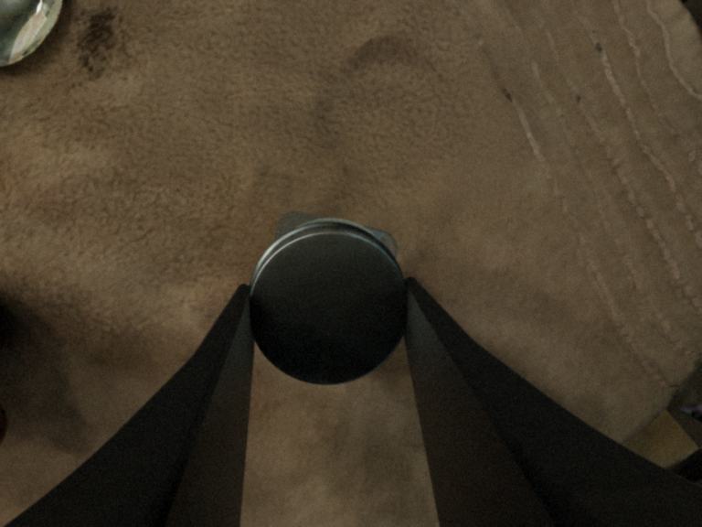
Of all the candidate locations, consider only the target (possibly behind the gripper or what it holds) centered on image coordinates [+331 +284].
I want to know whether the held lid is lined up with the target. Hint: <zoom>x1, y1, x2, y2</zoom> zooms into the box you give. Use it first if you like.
<zoom>170, 160, 460, 450</zoom>
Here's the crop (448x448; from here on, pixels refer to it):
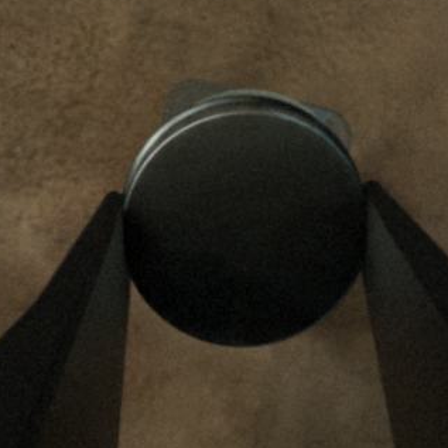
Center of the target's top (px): (249,192)
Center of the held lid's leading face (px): (244,215)
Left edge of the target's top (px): (143,192)
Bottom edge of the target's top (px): (249,296)
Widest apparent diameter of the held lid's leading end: 243 px
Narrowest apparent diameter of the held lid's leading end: 232 px
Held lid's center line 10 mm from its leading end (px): (246,232)
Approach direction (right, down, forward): [-0.08, -0.01, 1.00]
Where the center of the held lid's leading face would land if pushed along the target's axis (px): (243,213)
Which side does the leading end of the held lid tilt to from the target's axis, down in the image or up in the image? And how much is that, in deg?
Up, 12°
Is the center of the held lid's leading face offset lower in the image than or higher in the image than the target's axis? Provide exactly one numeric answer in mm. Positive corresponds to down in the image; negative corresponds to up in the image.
3.9
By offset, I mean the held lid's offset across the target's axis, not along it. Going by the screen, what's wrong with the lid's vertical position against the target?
It's low
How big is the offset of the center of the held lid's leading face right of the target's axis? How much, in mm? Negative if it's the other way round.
-1.1
